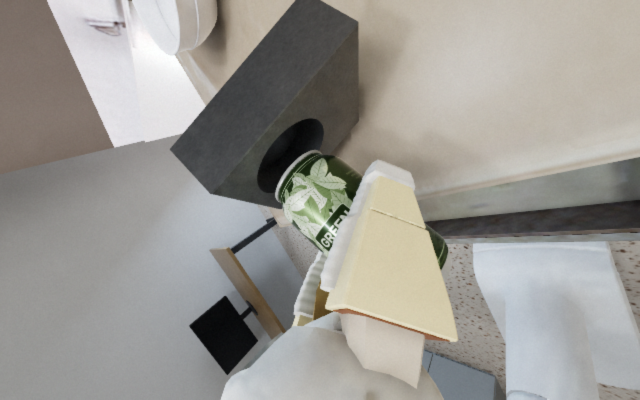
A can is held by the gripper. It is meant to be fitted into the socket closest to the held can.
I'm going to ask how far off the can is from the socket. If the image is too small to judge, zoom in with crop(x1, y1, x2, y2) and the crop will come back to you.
crop(200, 60, 380, 240)
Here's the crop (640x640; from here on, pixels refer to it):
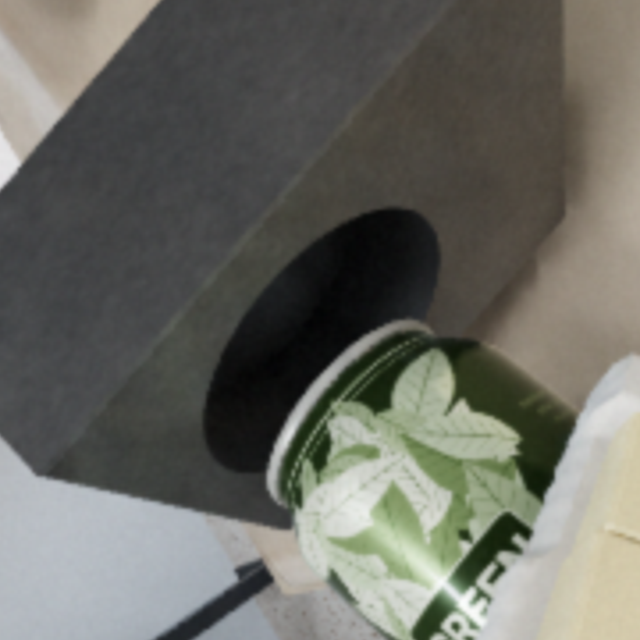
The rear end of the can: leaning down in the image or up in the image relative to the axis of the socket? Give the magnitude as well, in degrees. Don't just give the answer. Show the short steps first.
Leading end at [352, 414]
50 mm back along its center line: [512, 551]
If it were straight, that would be at [509, 554]
The difference has a component of 4.5 px up in the image
At about 4.49 px/mm, that's 4.5 / 4.49 = 1.0 mm
Its rear end leans asin(1.0 / 50) = 1° that way, so its leading end points down in the image
Final answer: Up, 1°
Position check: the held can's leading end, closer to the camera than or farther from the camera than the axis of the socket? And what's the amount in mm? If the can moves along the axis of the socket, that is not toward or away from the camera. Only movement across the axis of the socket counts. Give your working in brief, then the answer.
Leading end at [352, 414], socket at [332, 353]
Gap along the axis ≈ 7.0 mm
Pushed straight in, it lands at [332, 396]
Its miss has a component of 28.1 px farther from the camera
Scale that way ≈ 1.93 px/mm
Offset = 28.1 / 1.93 = 14.6 mm
Final answer: Farther, 14.6 mm
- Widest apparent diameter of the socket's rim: 321 px
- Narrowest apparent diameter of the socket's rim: 153 px
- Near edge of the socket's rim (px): [265, 287]
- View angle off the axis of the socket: 63°
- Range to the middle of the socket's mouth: 15.9 cm
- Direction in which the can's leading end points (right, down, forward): [-0.74, -0.64, 0.23]
